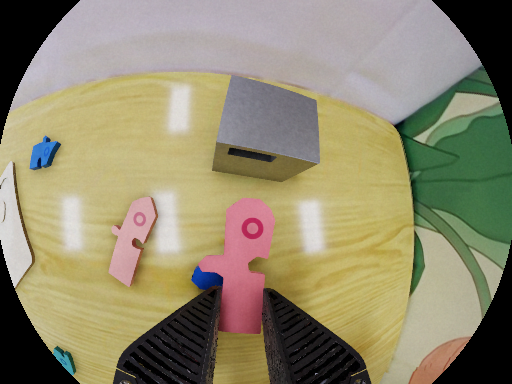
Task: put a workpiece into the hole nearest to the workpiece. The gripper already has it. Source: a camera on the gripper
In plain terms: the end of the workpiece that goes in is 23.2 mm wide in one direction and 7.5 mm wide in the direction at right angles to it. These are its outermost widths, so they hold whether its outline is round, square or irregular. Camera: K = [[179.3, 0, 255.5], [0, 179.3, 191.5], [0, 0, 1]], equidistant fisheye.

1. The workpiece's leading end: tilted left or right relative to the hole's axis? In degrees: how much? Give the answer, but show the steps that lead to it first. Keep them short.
Leading end at [251, 199]
50 mm back along its center line: [241, 301]
If it were straight, that would be at [242, 297]
The difference has a component of 0.7 px left
At about 2.07 px/mm, that's 0.7 / 2.07 = 0.3 mm
Its tail end leans asin(0.3 / 50) = 0° that way
Answer: 0°
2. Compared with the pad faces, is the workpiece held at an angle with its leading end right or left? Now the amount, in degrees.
right, 3°
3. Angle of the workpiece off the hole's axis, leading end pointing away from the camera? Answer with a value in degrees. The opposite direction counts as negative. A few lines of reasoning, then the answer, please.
Leading end at [251, 199]
50 mm back along its center line: [241, 301]
If it were straight, that would be at [242, 297]
The difference has a component of 5.6 px towards the camera
At about 0.79 px/mm, that's 5.6 / 0.79 = 7.1 mm
Its tail end leans asin(7.1 / 50) = 8° that way, so its leading end points away from the camera
Answer: +8
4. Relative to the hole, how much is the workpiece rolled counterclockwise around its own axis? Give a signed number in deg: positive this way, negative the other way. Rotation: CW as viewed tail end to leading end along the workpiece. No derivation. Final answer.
+11
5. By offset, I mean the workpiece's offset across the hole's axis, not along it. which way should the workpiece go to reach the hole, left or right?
left
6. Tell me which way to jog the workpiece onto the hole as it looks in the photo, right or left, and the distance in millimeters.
Left, 2.2 millimeters
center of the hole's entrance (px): [251, 155]
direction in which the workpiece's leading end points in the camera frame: [0.09, -0.94, 0.32]
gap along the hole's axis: 24.0 mm
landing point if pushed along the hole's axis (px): [256, 154]
